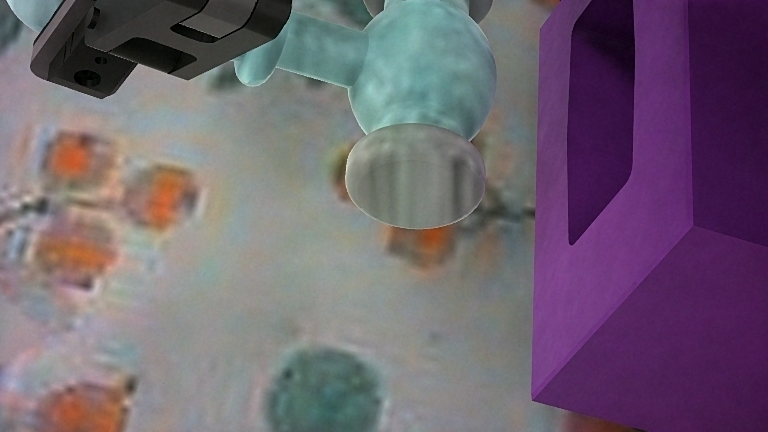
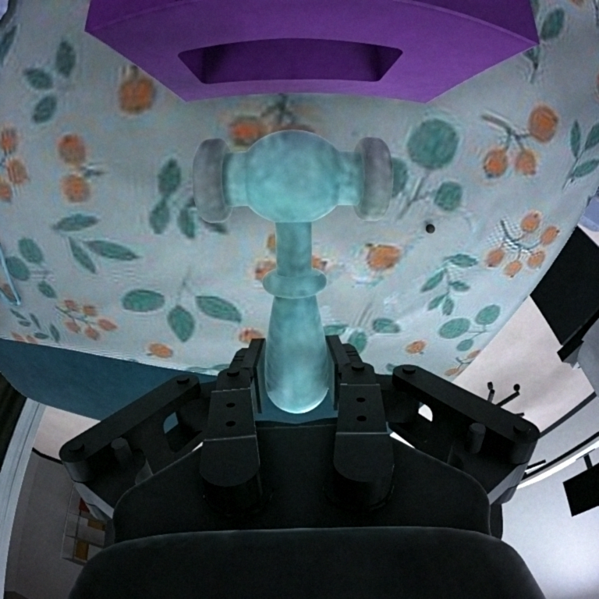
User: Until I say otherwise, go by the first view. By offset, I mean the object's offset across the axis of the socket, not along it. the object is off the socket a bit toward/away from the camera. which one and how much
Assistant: away, 9.6 mm
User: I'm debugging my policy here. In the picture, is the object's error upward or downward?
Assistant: Downward
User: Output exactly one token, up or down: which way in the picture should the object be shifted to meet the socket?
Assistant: up
